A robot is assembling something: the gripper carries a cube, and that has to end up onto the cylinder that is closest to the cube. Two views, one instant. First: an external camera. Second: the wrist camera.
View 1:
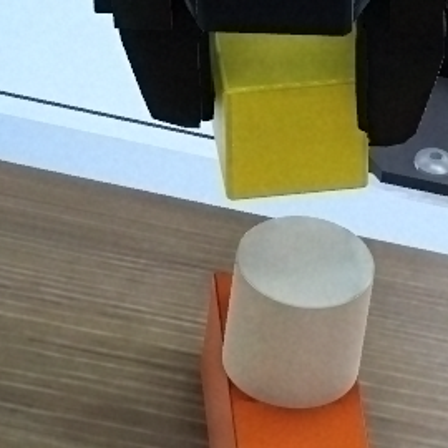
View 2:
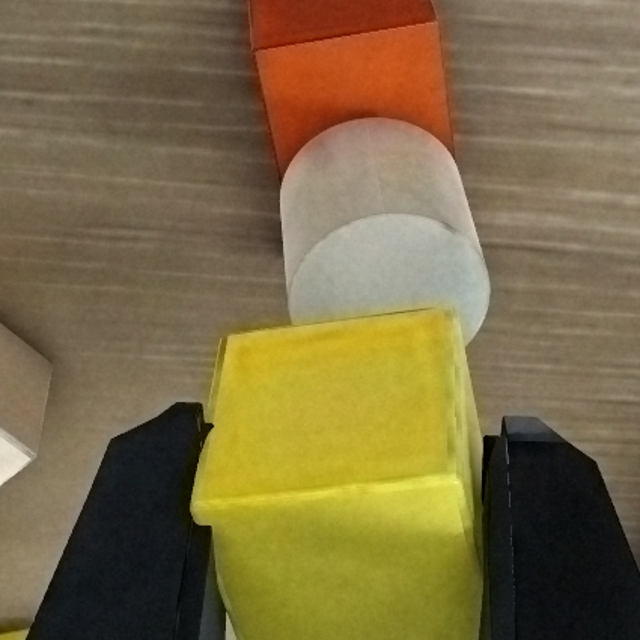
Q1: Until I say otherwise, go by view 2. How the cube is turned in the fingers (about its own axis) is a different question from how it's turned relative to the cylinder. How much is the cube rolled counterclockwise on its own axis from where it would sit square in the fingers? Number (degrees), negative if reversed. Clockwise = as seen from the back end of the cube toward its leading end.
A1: +11
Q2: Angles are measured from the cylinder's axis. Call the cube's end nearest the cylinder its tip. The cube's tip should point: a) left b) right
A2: a
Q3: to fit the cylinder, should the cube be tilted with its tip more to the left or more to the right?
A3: left
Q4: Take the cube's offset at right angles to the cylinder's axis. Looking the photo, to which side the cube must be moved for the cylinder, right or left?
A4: Right
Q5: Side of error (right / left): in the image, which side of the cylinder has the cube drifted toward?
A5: Left
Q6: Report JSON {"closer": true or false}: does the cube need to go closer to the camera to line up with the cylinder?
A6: {"closer": false}
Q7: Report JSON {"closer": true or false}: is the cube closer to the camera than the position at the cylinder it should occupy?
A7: {"closer": true}
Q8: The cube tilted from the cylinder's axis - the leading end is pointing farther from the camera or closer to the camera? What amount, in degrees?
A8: 1° closer
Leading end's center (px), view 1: [288, 150]
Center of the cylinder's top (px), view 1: [306, 260]
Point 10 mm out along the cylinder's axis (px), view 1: [311, 224]
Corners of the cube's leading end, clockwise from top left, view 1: [208, 111], [347, 99], [369, 189], [226, 202]
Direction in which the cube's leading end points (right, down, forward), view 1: [-0.04, 0.71, 0.70]
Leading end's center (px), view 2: [358, 406]
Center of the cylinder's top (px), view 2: [390, 301]
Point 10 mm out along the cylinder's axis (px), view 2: [398, 342]
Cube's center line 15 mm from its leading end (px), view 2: [354, 492]
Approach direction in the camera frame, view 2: [-0.04, -0.52, 0.86]
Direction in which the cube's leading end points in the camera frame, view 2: [0.08, -0.54, 0.84]
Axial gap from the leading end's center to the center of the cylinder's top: 27 mm
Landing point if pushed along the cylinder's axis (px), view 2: [341, 286]
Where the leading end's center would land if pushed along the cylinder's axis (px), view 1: [273, 247]
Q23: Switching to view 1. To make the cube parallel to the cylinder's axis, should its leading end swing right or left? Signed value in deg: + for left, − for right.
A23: +7
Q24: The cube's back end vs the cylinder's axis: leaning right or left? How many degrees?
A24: 7° left
